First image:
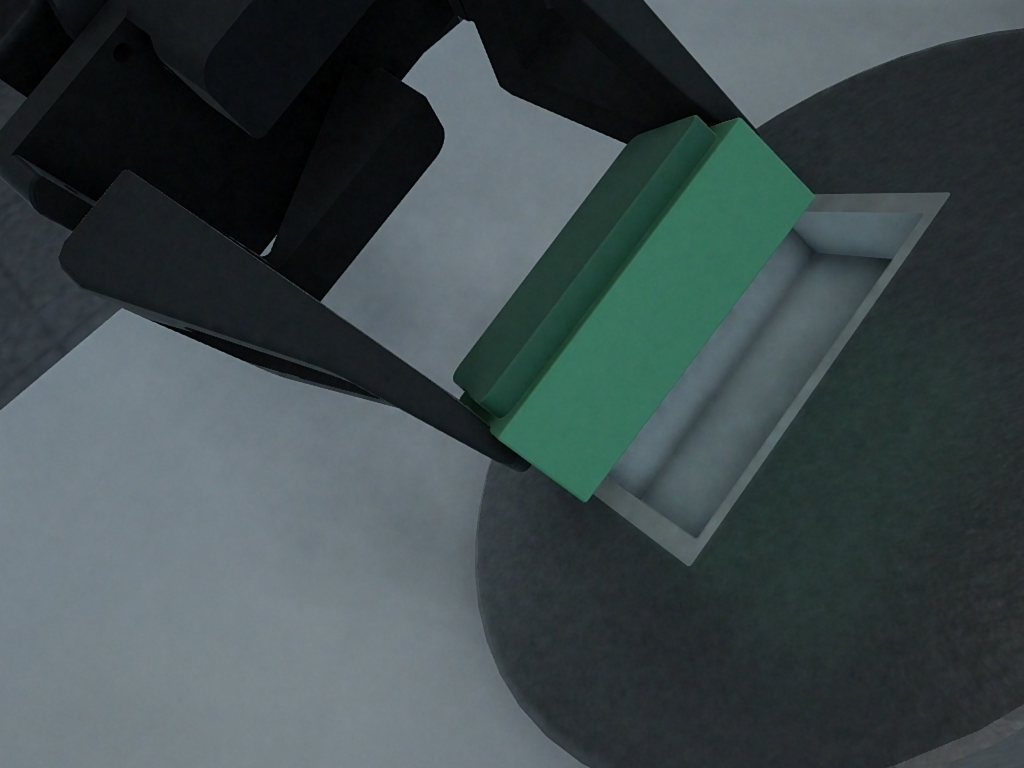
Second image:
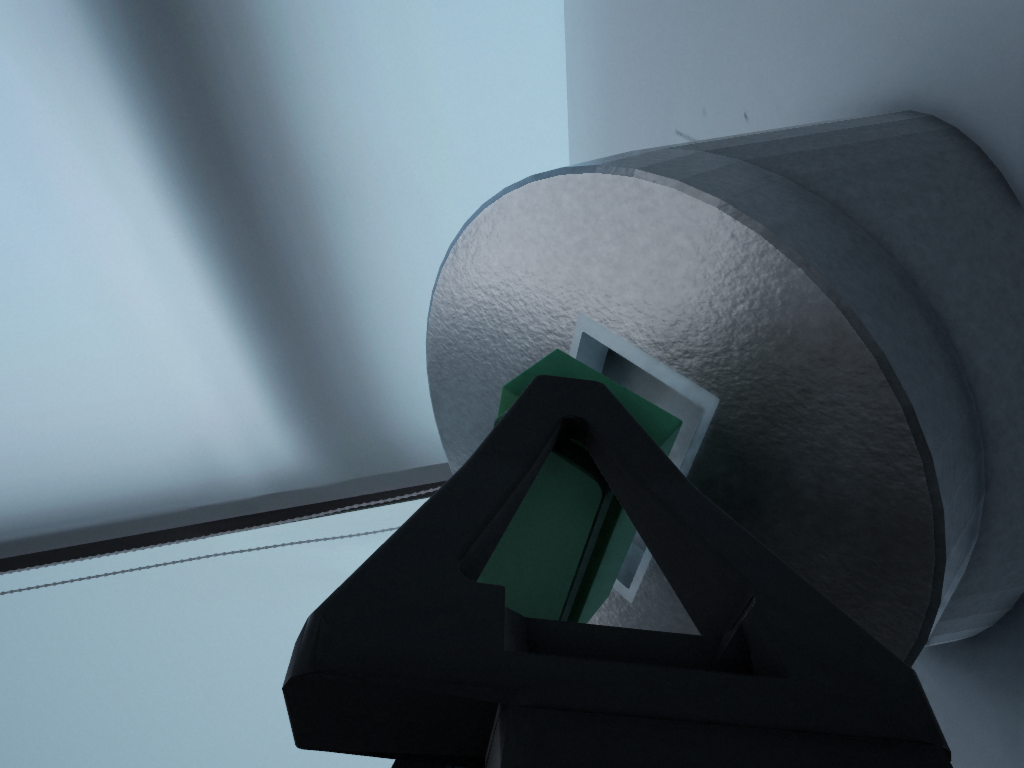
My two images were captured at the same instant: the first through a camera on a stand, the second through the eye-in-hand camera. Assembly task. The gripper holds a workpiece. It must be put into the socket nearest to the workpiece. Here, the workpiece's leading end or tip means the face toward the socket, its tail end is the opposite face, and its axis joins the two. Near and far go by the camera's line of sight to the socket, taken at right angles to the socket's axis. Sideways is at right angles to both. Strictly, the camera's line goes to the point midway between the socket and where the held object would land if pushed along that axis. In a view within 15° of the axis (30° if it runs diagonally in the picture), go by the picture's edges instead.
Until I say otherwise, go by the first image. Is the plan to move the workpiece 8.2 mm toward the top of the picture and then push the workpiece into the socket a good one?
No. Swing the workpiece's tail end 7° toward the viewer, pivoting on its leading end. Then make that move, and slide it straight in.
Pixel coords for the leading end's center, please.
[658, 338]
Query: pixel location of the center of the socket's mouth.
[742, 354]
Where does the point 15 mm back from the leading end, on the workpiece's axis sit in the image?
[600, 288]
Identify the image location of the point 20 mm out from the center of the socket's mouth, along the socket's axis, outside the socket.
[676, 292]
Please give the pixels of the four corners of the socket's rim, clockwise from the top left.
[778, 211], [924, 213], [696, 539], [595, 469]
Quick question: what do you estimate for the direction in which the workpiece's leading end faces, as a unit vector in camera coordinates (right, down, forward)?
[0.75, 0.58, 0.31]
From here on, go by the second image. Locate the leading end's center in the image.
[585, 483]
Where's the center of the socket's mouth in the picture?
[607, 469]
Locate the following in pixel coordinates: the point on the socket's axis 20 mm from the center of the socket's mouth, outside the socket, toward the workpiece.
[556, 504]
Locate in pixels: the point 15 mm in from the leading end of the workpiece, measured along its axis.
[548, 518]
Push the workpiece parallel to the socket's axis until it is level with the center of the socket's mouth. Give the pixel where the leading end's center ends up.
[623, 455]
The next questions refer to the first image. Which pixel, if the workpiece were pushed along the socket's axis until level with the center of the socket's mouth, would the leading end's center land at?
[709, 383]
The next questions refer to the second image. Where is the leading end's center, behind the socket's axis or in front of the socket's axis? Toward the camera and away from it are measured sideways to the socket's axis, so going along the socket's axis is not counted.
in front
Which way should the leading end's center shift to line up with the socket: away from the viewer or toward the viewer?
away
